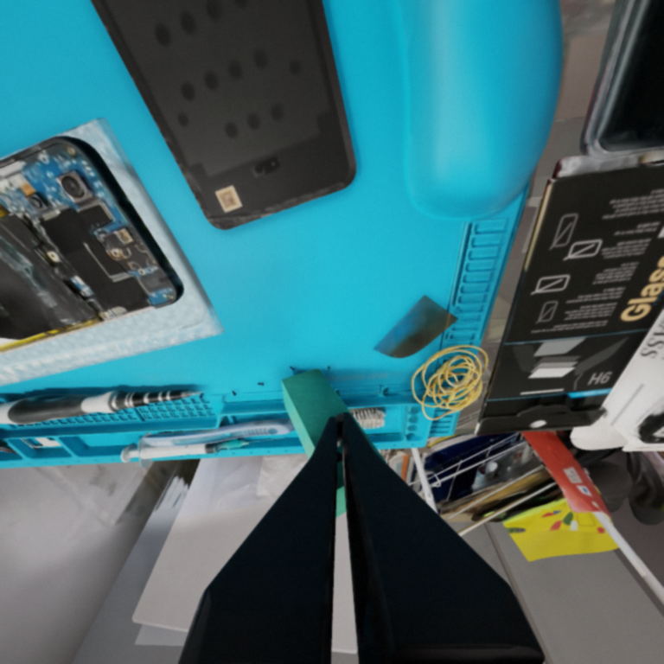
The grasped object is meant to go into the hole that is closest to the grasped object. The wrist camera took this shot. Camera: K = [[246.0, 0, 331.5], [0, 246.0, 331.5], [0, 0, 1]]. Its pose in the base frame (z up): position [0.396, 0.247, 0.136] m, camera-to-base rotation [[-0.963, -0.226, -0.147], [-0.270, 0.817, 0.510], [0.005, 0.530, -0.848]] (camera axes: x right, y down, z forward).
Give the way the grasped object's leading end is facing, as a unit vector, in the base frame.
[-0.26, 0.95, -0.17]

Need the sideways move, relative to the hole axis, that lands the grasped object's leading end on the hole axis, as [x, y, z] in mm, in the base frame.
[0.4, 0.1, 2.5]

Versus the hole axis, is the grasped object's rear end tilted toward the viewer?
Yes

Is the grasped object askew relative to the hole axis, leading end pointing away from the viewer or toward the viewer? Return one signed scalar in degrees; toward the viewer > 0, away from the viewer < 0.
-10

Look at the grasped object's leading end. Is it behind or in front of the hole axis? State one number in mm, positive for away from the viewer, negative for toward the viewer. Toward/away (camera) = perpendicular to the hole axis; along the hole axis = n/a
2.6

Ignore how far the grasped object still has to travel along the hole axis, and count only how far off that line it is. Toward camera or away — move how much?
2.6 mm toward the camera.

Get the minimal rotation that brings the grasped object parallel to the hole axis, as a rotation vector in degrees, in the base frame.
[10, 3, 0]

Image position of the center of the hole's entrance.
(337, 457)

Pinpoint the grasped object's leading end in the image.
(338, 446)

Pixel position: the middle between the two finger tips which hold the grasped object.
(339, 425)

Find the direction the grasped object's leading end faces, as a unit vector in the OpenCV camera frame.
[-0.01, 0.74, 0.67]

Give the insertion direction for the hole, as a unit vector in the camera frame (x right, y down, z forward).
[0.00, 0.85, 0.53]

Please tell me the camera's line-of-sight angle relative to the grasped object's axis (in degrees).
23°

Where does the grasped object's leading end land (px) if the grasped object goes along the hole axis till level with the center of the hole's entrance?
(338, 452)
